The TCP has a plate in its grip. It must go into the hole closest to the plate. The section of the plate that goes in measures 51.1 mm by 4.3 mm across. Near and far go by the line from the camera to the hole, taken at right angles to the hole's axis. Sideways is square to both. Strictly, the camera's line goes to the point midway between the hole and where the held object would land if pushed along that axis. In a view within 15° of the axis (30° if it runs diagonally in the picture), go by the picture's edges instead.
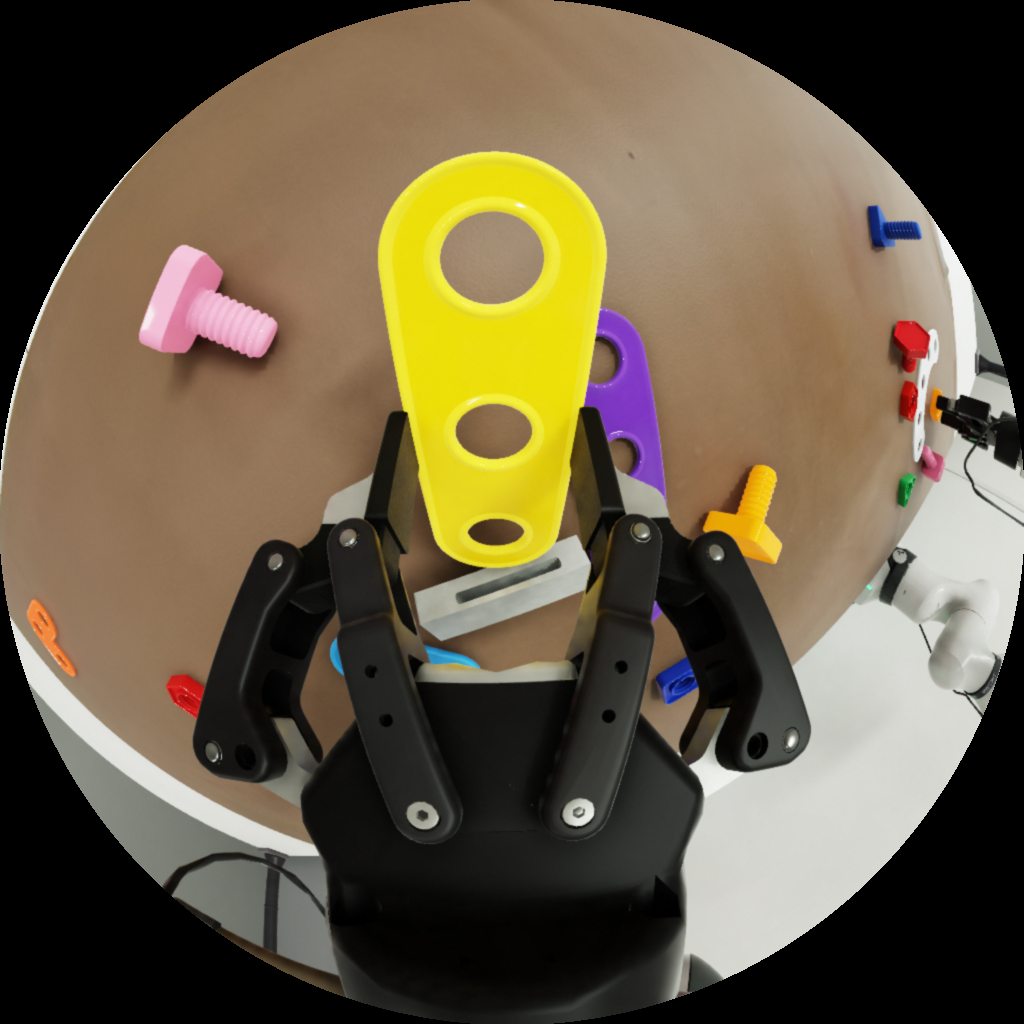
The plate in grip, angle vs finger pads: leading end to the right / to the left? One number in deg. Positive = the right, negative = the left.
0.2
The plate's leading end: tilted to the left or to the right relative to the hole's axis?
left
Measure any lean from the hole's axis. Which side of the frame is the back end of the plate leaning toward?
Right
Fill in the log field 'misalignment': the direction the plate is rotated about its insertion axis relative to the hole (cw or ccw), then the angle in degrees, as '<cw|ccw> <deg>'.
cw 15.2
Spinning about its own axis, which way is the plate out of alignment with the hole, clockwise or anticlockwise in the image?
It's out clockwise.
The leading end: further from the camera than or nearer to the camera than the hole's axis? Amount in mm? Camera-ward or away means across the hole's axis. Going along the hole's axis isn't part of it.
further, 8.7 mm
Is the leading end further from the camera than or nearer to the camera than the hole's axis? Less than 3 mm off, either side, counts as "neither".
further
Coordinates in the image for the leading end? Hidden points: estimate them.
[497, 564]
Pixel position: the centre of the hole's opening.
[508, 580]
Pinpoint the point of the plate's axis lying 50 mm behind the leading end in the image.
[495, 495]
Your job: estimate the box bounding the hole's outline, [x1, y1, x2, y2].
[454, 556, 563, 605]
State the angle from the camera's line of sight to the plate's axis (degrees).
30.2 deg
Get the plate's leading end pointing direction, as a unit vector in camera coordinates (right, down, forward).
[-0.02, 0.63, 0.78]
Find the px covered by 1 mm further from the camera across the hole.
1.9
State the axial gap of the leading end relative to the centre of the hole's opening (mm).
3.0 mm
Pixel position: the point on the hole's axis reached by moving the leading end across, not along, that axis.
[507, 578]
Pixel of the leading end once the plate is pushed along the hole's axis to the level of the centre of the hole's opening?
[498, 567]
